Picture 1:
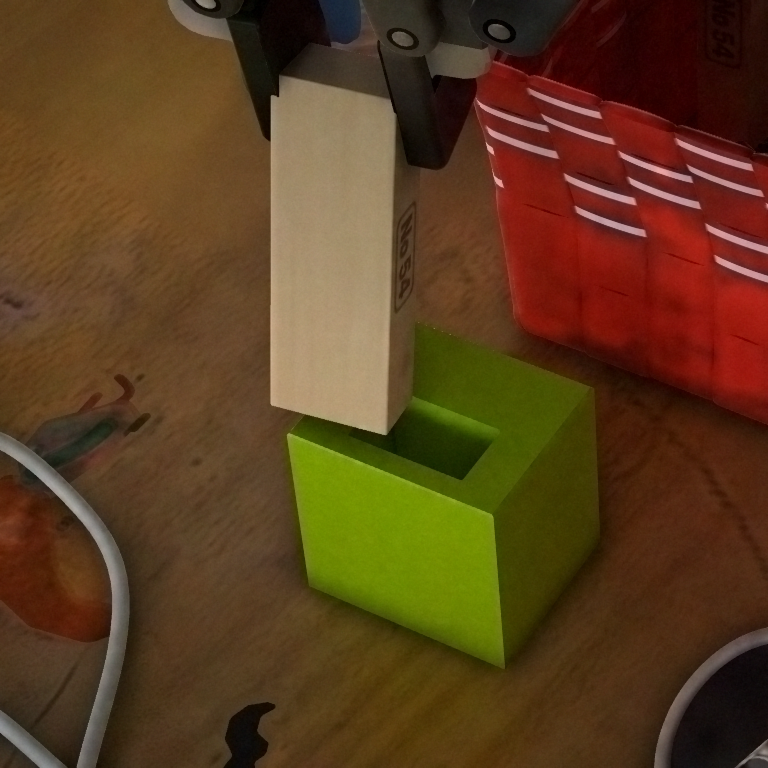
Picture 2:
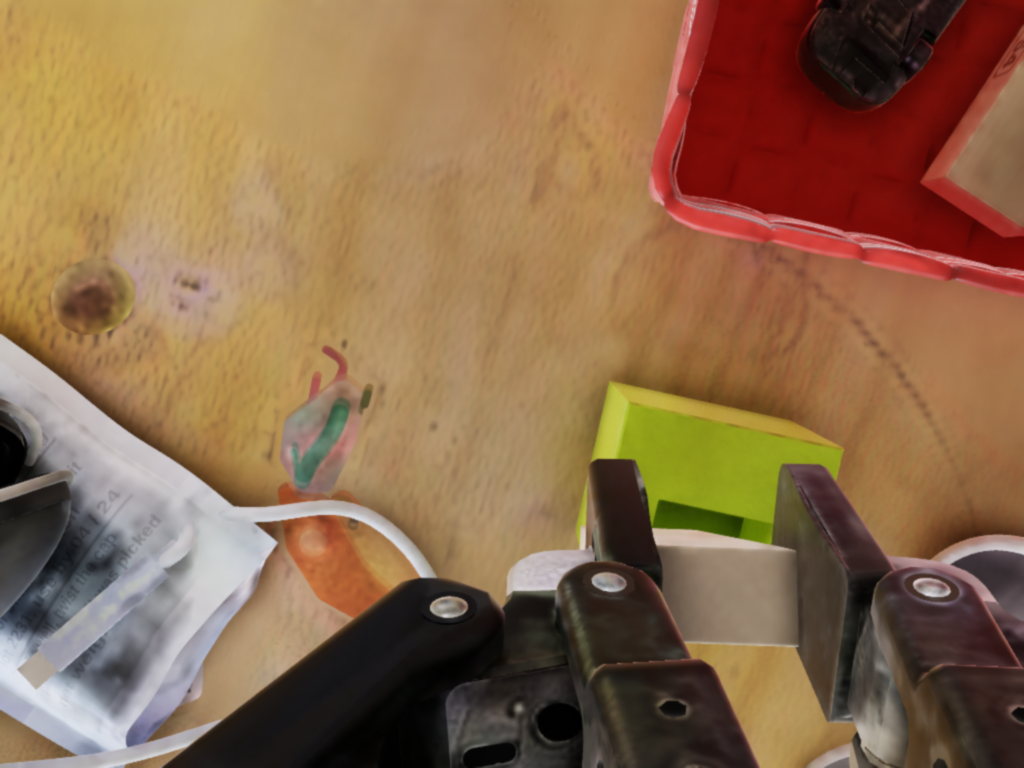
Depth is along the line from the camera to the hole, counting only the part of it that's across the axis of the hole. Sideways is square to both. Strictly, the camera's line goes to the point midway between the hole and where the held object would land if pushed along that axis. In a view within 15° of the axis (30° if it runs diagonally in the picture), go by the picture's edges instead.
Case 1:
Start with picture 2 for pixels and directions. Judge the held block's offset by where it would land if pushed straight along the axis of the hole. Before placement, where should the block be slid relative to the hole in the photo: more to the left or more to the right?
It should be slid more to the right.
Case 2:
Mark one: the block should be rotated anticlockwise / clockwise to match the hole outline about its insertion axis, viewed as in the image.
clockwise
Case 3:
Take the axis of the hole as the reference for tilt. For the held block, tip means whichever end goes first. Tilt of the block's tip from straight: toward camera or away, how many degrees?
Away, 8°
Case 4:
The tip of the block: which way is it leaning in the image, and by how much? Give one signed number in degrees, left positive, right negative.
7°
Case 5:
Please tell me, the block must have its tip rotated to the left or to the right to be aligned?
To the right.
